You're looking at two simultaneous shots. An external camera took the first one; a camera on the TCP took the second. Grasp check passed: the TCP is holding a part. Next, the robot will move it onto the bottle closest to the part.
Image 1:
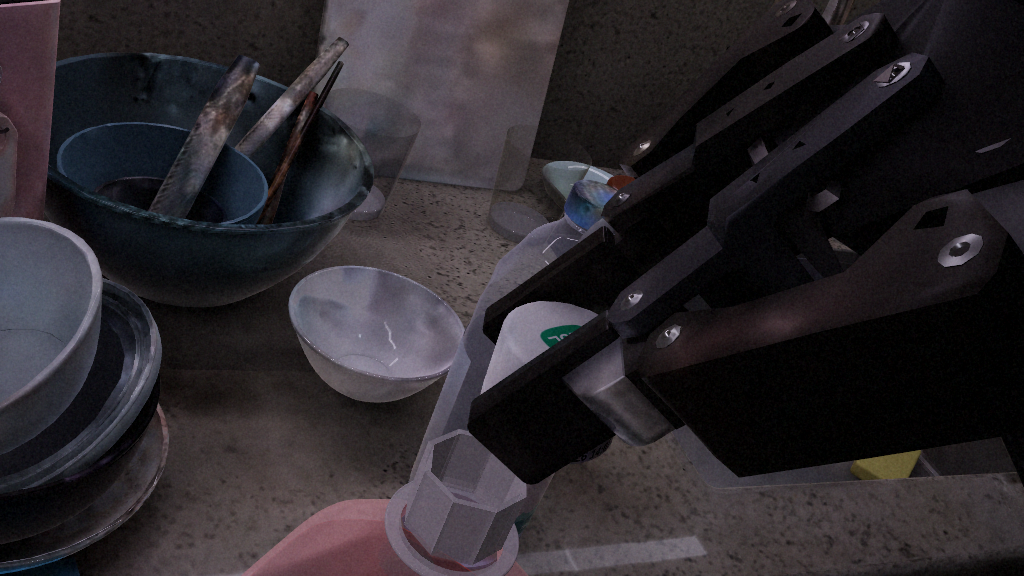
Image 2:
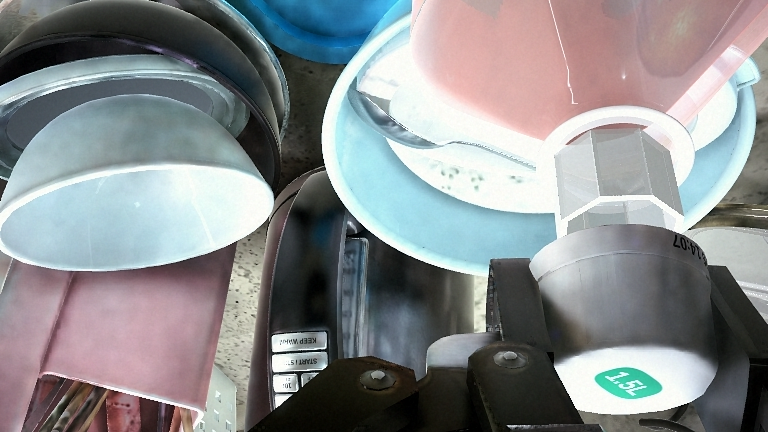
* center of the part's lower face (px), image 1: (546, 416)
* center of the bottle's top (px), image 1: (476, 468)
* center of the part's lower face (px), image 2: (615, 269)
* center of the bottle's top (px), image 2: (619, 234)
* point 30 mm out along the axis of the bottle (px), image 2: (640, 364)
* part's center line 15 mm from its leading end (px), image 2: (623, 345)
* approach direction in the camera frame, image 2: [0.05, -0.77, 0.64]
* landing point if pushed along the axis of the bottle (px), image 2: (604, 199)
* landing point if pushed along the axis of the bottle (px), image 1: (521, 468)

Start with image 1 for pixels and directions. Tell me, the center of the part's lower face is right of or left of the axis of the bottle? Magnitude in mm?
9.4 mm right

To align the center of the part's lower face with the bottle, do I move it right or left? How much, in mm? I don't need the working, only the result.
9.4 mm left

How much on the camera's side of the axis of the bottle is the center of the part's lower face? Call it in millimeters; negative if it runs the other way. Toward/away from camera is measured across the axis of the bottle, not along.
-6.8

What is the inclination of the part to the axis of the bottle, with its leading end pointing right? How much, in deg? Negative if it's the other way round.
6

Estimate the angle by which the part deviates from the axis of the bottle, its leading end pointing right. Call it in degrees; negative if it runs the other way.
6

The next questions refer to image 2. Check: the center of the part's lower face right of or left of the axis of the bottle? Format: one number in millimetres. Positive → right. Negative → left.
-1.7

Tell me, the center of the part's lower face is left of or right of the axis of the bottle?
left
